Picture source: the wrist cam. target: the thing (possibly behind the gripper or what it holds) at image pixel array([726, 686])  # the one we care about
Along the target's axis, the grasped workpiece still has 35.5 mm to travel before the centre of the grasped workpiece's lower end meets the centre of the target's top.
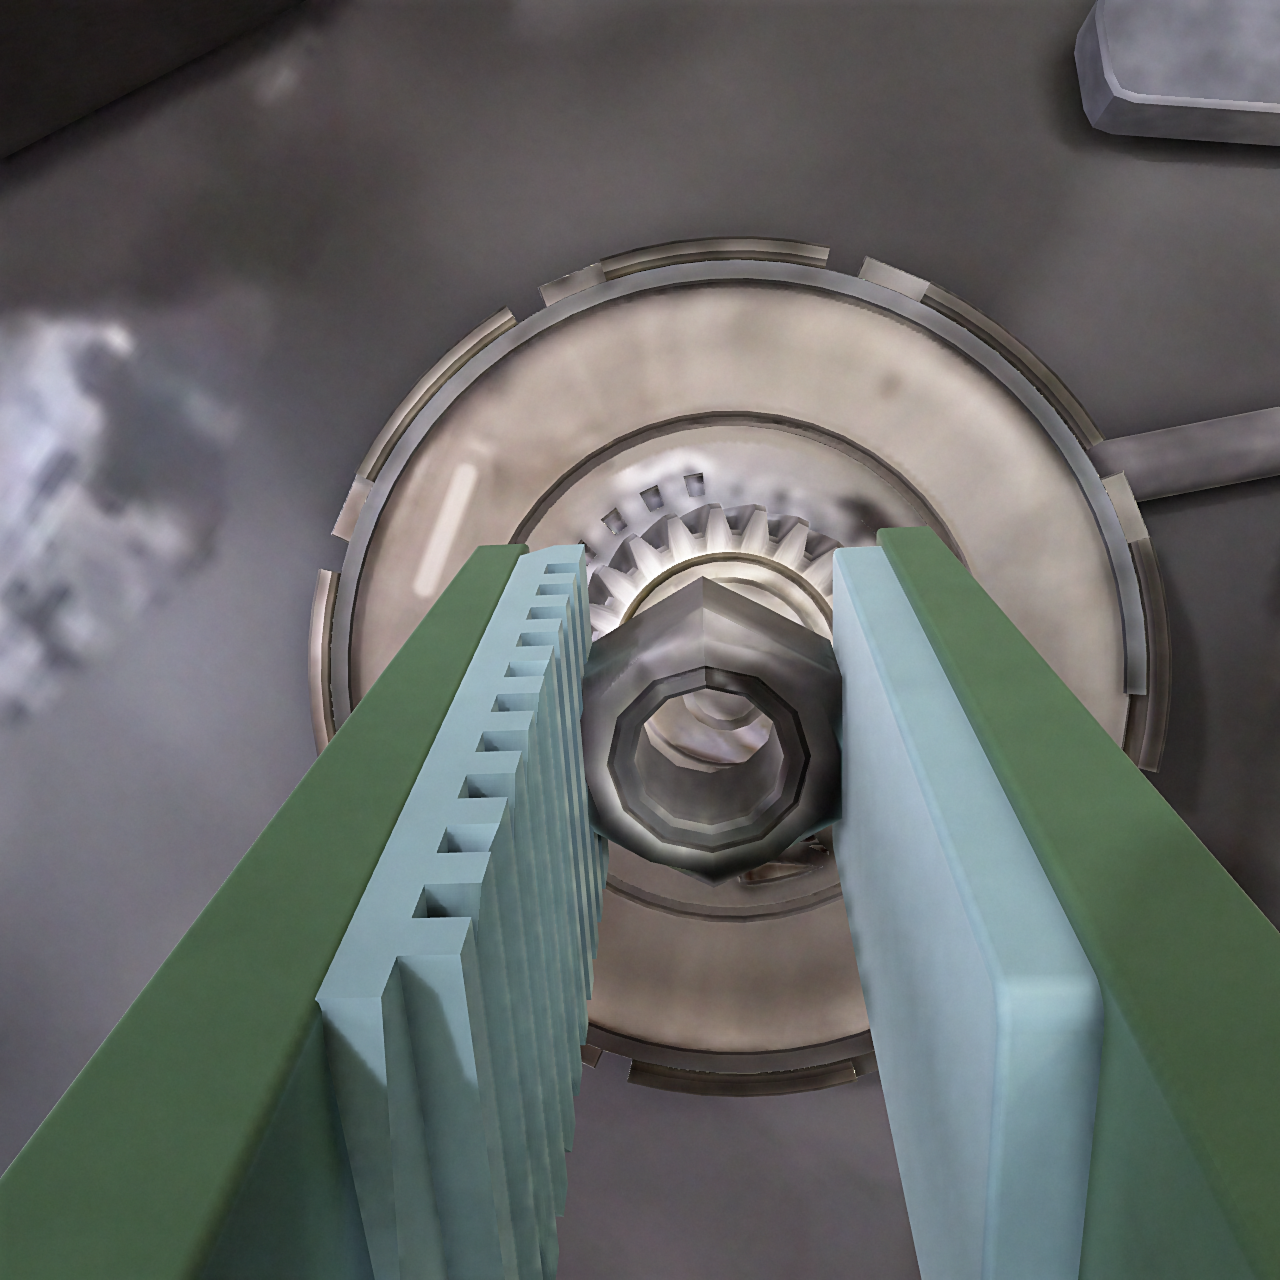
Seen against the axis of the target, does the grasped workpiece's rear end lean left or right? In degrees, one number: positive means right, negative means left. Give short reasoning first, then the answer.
Leading end at (707,711)
10 mm back along its center line: (708,772)
If it were straight, that would be at (704,722)
The difference has a component of 4.1 px right
At about 16.46 px/mm, that's 4.1 / 16.46 = 0.2 mm
Its rear end leans asin(0.2 / 10) = 1° that way, so its leading end points left
So: 1
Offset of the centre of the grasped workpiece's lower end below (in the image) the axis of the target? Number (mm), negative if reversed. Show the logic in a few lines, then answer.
Leading end at (707,711), target at (726,686)
Gap along the axis ≈ 35.5 mm
Pushed straight on, it lands at (714,686)
Its miss has a component of 0.3 px down in the image
Scale that way ≈ 10.08 px/mm
Offset = 0.3 / 10.08 = 0.0 mm
So: 0.0
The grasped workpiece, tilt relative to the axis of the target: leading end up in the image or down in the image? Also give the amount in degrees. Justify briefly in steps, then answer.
Leading end at (707,711)
10 mm back along its center line: (708,772)
If it were straight, that would be at (704,722)
The difference has a component of 51.4 px down in the image
At about 16.42 px/mm, that's 51.4 / 16.42 = 3.1 mm
Its rear end leans asin(3.1 / 10) = 18° that way, so its leading end points up in the image
So: Up, 18 deg
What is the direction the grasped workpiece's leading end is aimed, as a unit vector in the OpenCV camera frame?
[0.05, -0.32, 0.95]
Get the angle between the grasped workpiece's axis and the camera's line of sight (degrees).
22 deg
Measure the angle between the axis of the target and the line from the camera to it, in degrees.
3 deg
